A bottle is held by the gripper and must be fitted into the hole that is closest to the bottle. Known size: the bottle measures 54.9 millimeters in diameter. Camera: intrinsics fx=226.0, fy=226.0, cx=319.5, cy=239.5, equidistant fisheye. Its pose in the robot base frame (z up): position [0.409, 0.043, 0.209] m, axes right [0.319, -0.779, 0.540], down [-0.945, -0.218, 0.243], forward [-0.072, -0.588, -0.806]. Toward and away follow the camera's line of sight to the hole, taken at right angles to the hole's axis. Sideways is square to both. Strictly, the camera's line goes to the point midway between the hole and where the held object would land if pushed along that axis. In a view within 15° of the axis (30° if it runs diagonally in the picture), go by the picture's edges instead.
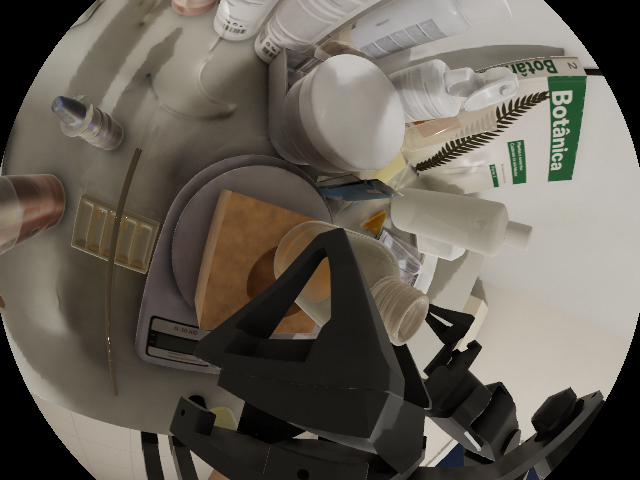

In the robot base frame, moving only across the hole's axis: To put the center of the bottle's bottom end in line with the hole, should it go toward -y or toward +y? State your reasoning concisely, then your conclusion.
Move toward the bottom of the picture ≈ 22.8 mm, along [-0.92, 0.40, 0.00]
Move away from the viewer ≈ -0.8 mm, along [-0.40, -0.92, 0.00]
y: 22.8 × 0.4 + -0.8 × -0.92 = 9.9 mm
Answer: +y
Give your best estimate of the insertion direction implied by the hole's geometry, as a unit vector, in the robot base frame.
[0.00, 0.00, -1.00]
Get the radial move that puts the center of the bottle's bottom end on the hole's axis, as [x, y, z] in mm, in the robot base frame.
[-20.6, 9.9, 0.0]
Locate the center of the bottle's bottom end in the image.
(308, 259)
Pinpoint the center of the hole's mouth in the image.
(286, 283)
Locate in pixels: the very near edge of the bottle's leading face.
(282, 236)
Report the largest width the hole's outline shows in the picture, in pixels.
80 px
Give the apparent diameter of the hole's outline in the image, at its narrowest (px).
67 px
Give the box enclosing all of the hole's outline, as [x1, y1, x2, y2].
[246, 243, 320, 317]
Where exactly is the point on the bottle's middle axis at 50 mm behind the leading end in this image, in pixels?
(357, 288)
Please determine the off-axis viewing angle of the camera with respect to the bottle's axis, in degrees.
37°
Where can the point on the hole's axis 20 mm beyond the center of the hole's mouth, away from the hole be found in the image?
(299, 296)
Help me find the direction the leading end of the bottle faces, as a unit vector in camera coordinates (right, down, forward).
[-0.55, -0.25, 0.80]
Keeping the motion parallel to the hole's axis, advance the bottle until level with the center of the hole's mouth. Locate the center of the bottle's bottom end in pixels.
(307, 257)
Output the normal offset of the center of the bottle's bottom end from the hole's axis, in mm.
22.9 mm
